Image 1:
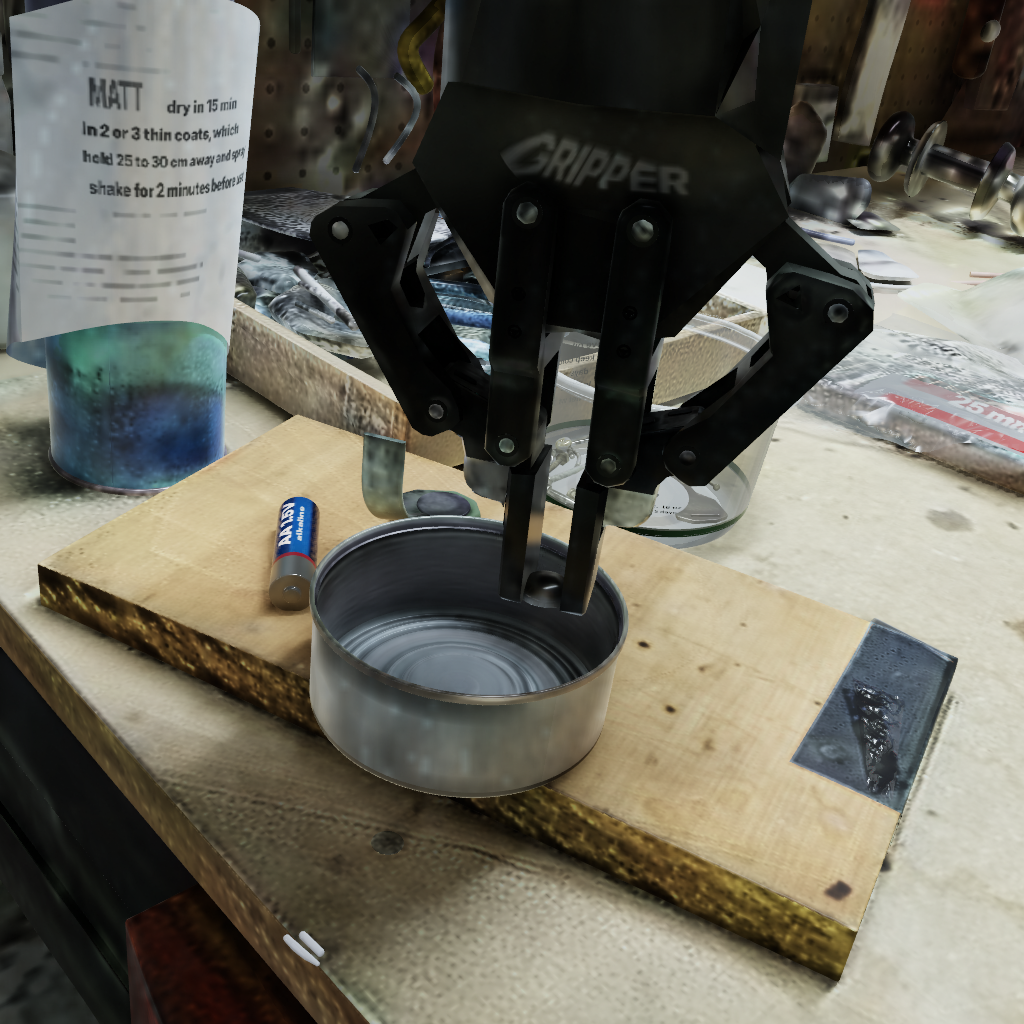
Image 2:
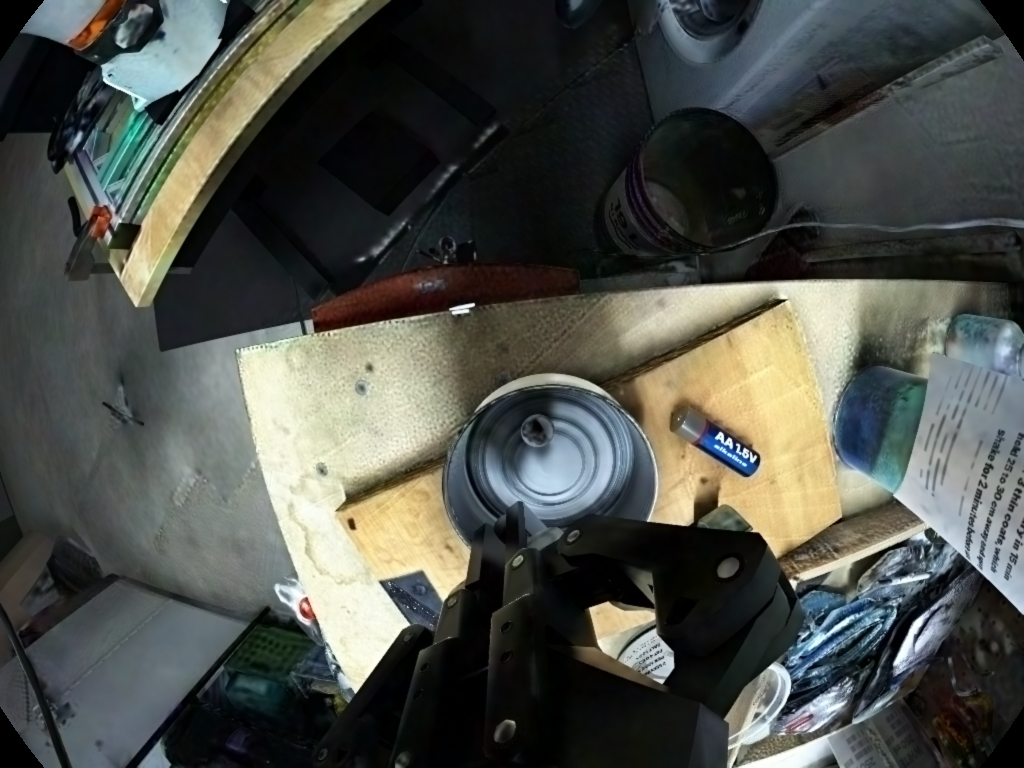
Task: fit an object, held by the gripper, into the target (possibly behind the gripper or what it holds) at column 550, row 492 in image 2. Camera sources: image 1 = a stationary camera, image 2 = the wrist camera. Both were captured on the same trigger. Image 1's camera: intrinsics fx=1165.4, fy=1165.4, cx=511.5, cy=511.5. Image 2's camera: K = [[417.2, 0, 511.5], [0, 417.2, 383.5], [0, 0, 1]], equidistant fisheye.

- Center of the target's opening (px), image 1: (470, 597)
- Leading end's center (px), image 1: (544, 594)
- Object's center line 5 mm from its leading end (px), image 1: (547, 578)
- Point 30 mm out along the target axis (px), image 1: (483, 500)
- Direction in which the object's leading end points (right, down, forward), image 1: [-0.11, 0.90, 0.43]
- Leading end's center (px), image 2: (512, 528)
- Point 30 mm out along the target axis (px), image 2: (553, 532)
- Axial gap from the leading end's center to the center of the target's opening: 6.0 mm
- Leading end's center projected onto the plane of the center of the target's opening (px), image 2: (513, 521)
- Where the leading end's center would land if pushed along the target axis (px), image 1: (541, 613)
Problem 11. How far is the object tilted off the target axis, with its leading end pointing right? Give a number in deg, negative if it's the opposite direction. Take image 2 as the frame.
-3.4
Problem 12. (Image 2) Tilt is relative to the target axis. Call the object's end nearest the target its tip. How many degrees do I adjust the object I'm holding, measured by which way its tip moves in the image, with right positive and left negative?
3.4°
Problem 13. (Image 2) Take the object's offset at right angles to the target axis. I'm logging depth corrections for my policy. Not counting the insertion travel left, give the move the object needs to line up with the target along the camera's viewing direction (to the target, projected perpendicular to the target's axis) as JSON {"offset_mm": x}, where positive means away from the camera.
{"offset_mm": -13.3}
